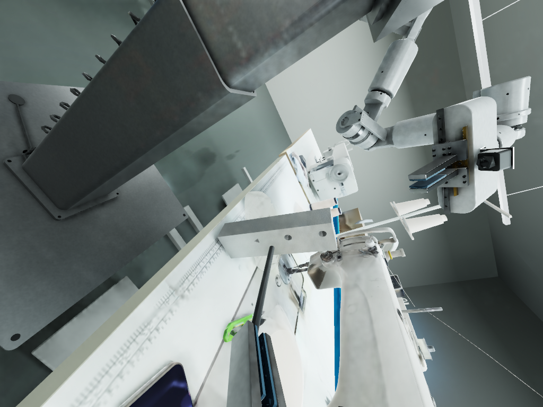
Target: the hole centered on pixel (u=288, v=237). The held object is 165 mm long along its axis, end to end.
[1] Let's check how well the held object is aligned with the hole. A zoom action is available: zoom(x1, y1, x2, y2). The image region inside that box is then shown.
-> zoom(220, 210, 320, 310)
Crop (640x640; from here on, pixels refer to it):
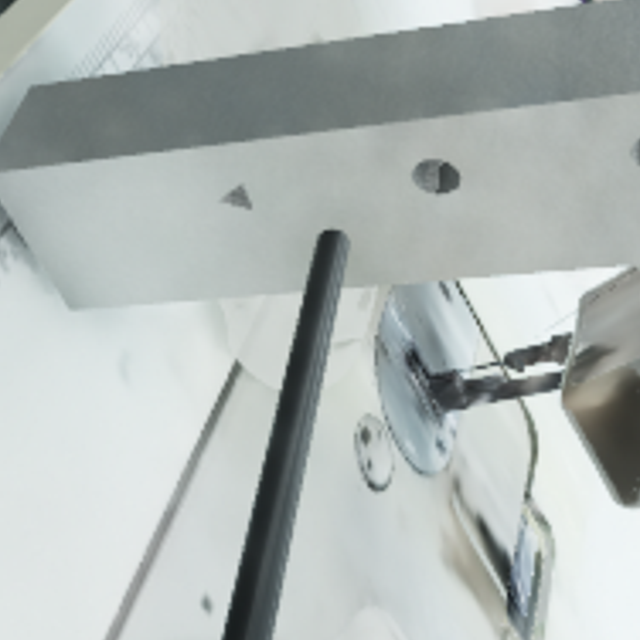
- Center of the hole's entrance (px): [436, 177]
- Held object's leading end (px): [333, 242]
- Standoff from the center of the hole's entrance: 22.3 mm
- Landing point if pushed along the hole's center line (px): [351, 167]

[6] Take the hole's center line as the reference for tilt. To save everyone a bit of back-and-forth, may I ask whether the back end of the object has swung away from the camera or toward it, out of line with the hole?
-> Toward

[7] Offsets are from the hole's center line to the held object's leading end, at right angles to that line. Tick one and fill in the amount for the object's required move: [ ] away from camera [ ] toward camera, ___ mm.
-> Toward camera, 2.6 mm

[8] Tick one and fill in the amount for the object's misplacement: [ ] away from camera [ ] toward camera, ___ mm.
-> Away from camera, 2.6 mm
